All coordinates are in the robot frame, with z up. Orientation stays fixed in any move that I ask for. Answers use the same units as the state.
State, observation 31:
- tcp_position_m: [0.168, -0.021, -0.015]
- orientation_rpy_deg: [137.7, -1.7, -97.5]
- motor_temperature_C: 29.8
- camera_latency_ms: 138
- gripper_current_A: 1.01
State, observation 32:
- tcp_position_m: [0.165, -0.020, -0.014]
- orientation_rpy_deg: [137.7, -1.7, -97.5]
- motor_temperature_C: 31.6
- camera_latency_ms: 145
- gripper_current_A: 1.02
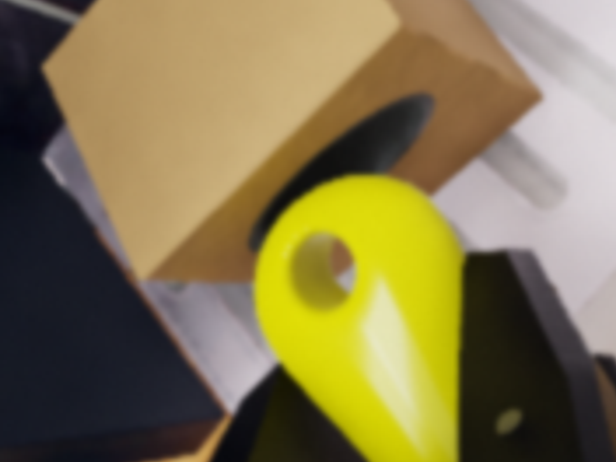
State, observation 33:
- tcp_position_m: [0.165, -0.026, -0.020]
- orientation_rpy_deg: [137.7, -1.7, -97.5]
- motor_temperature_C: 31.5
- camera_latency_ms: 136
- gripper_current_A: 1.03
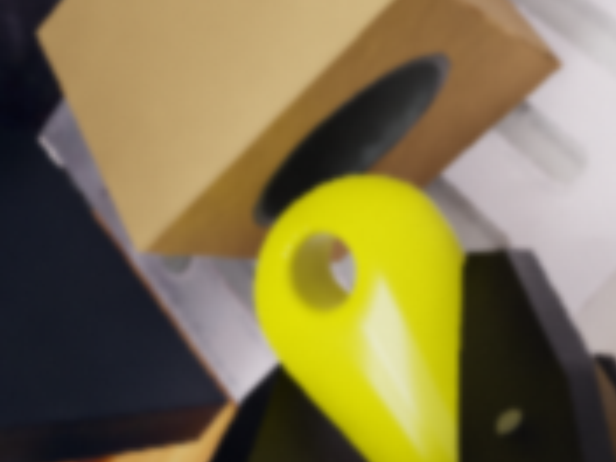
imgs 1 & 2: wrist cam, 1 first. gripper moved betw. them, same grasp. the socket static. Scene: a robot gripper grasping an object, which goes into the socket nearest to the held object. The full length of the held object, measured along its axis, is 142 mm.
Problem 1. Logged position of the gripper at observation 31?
[0.168, -0.021, -0.015]

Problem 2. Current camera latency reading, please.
136 ms

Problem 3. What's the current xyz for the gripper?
[0.165, -0.026, -0.020]
